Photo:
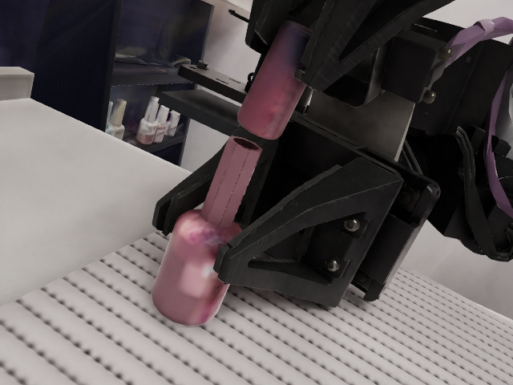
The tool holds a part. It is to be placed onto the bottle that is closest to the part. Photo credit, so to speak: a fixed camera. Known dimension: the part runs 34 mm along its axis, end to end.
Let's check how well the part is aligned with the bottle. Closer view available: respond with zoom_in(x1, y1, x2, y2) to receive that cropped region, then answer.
zoom_in(170, 20, 370, 220)
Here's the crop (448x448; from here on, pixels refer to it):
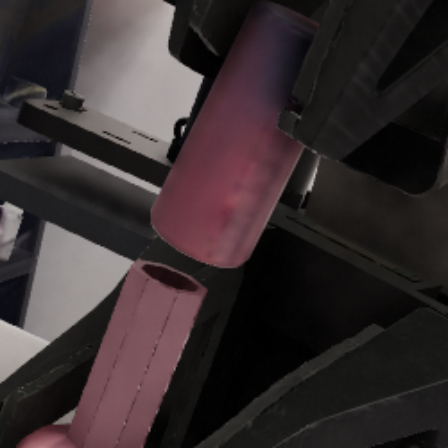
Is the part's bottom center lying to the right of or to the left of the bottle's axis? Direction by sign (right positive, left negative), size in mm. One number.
1.8
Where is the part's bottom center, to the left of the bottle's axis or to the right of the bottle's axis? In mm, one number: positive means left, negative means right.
-1.8
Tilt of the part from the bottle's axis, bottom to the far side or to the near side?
far side
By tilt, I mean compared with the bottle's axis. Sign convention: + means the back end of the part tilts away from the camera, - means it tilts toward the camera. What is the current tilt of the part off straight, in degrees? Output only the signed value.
-10
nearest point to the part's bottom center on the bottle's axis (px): x=185, y=238
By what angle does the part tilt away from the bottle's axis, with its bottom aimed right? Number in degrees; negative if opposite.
-5
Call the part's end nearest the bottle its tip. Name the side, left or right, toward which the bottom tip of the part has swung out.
left
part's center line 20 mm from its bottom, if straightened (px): x=248, y=109
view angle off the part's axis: 69°
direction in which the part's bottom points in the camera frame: [-0.42, 0.77, 0.49]
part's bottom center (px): x=197, y=240
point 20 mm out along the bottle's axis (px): x=219, y=148
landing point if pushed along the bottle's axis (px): x=182, y=278
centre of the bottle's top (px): x=170, y=277
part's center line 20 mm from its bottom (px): x=258, y=117
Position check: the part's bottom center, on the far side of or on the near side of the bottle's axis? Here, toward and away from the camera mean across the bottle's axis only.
far side
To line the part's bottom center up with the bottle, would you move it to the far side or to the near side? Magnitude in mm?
1.9 mm to the near side
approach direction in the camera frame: [-0.36, 0.87, 0.34]
